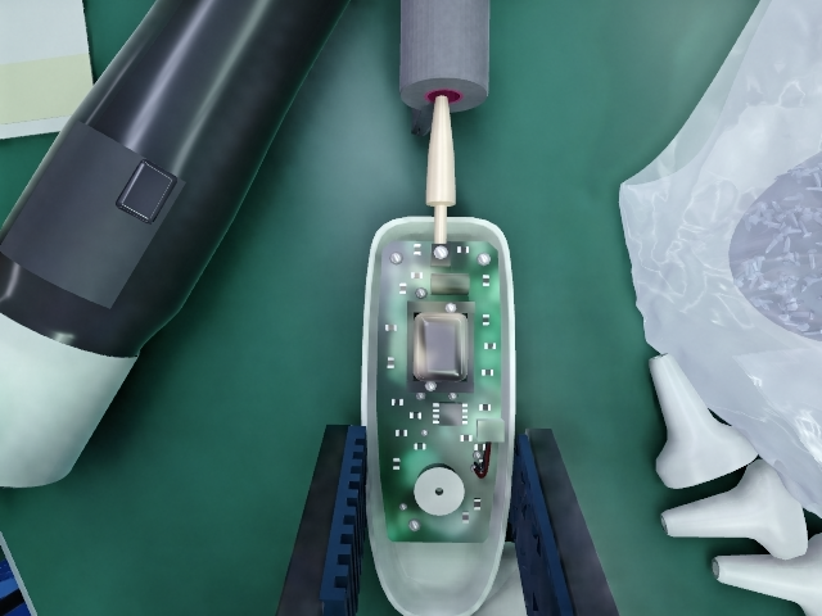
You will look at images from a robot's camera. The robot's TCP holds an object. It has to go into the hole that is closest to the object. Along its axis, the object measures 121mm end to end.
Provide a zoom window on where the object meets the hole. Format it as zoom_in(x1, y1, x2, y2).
zoom_in(340, 60, 530, 250)
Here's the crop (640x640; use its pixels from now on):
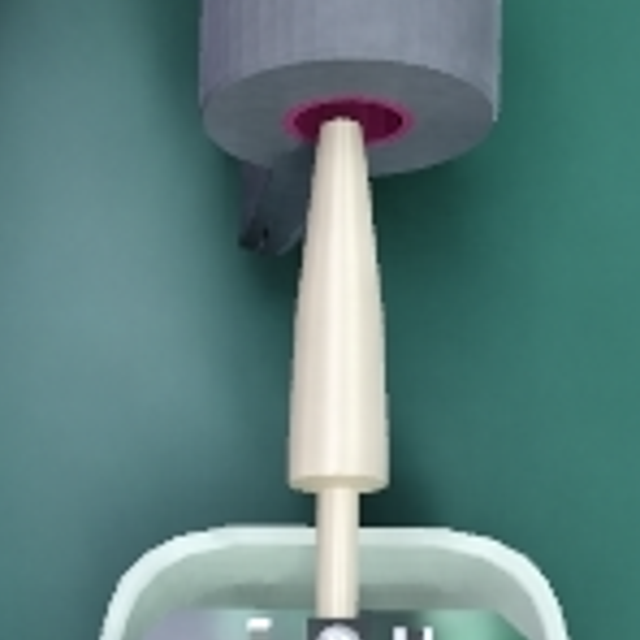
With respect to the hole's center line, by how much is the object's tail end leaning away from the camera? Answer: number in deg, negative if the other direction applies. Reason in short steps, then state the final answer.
If it were straight, the object would be seen about 68° from end-on
It's seen about 67° from end-on
Its tail end leans 68 - 67 = 1° towards the camera, so its leading end points away from the camera
So: -1
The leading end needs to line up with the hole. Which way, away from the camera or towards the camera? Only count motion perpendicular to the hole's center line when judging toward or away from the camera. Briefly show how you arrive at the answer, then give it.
Leading end at [340, 127], hole at [348, 122]
Gap along the axis ≈ 1.3 mm
Pushed straight in, it lands at [341, 109]
Its miss has a component of 13.8 px towards the camera
Scale that way ≈ 5.93 px/mm
Offset = 13.8 / 5.93 = 2.3 mm
So: away
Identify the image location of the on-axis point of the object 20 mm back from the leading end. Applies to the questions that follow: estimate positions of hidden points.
[338, 418]
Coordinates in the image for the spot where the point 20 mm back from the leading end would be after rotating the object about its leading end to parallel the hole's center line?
[336, 419]
